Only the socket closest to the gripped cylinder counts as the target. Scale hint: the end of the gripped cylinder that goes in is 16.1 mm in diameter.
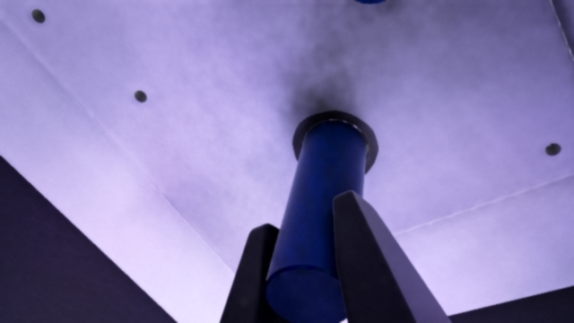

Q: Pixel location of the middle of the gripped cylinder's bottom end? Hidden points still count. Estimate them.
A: (334, 146)

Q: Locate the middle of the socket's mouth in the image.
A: (335, 148)

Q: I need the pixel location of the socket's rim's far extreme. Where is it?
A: (330, 175)

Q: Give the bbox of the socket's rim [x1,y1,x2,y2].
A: [302, 119, 369, 175]

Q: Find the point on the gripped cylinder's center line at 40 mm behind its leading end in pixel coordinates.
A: (316, 259)

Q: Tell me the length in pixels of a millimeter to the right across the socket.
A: 3.9

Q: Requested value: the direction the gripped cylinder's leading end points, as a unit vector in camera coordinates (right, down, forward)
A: [0.17, -0.56, 0.81]

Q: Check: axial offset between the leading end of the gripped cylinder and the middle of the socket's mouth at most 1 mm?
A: Yes

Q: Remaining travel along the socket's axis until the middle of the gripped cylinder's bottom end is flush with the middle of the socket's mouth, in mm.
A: 0.2 mm

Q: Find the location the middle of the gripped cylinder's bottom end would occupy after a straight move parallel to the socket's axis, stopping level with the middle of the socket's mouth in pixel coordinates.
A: (334, 146)

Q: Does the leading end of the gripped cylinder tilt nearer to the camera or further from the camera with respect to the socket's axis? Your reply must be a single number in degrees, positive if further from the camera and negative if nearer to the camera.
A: 0

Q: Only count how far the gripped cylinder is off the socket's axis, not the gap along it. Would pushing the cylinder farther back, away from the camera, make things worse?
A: No

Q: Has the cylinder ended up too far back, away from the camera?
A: No

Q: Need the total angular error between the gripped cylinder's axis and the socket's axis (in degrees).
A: 1°
